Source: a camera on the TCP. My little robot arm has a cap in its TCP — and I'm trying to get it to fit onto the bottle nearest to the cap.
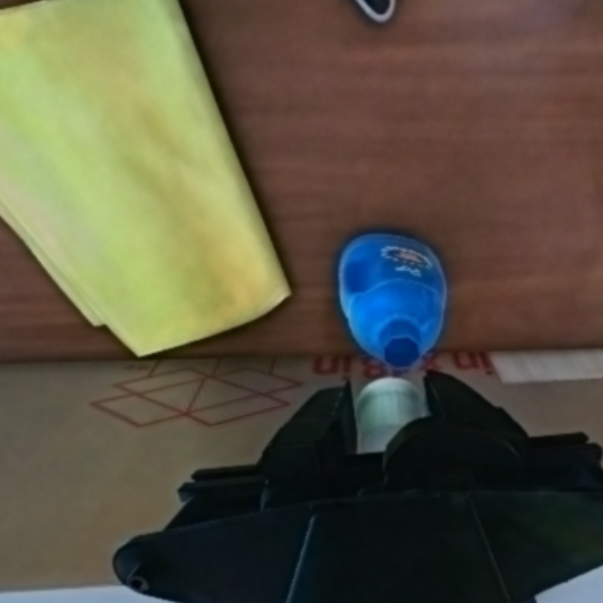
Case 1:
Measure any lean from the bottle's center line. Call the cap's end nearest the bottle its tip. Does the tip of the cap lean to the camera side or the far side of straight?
It leans to the far side, by 5°.
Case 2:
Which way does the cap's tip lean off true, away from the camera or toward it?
Away
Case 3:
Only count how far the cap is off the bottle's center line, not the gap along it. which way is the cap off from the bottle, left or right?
left
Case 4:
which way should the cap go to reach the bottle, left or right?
right
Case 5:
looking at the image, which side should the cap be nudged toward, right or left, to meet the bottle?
right
